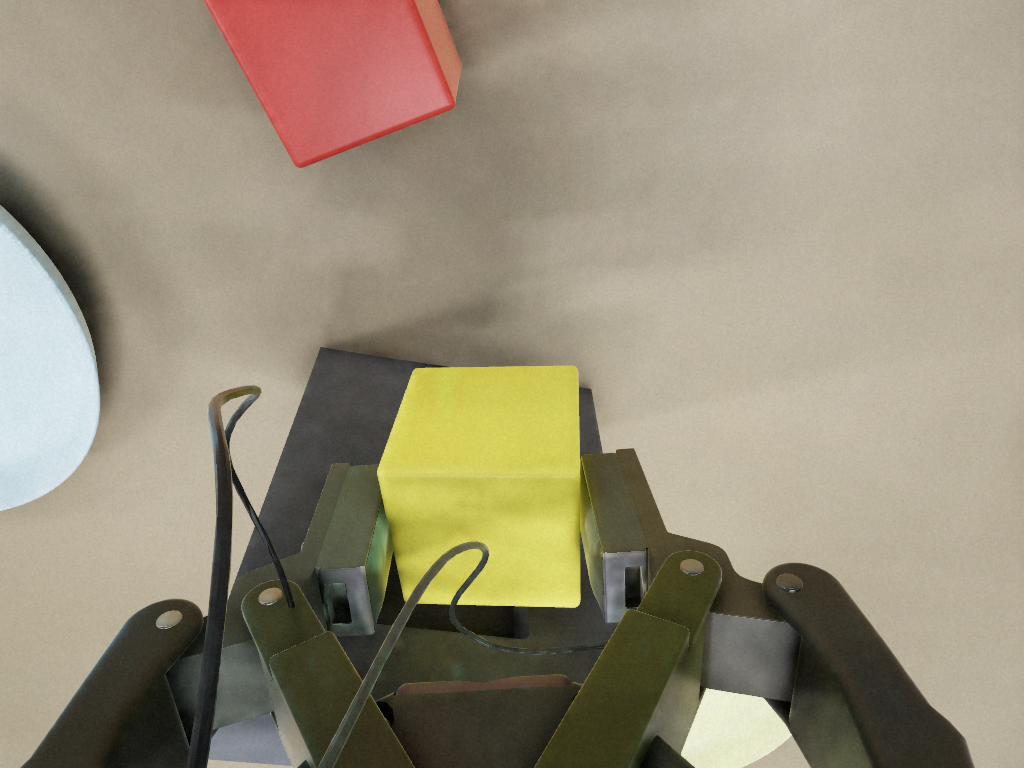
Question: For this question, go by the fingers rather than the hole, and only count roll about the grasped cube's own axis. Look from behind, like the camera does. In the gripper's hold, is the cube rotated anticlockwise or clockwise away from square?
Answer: It's rotated clockwise by 6 degrees.
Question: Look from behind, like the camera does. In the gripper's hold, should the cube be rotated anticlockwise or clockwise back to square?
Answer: It should be rotated anticlockwise by 6 degrees.
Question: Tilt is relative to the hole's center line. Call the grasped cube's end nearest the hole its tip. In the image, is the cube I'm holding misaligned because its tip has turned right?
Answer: Yes
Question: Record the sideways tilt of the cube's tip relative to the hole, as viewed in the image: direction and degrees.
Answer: Right, 15°
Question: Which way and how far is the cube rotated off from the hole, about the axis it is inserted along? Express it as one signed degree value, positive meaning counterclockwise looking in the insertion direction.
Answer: -5°
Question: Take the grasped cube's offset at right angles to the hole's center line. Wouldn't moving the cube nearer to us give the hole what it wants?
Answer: Yes
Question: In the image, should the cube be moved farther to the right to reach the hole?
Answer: No
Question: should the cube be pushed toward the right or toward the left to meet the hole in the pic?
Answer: toward the left
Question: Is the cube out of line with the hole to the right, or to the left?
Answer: right
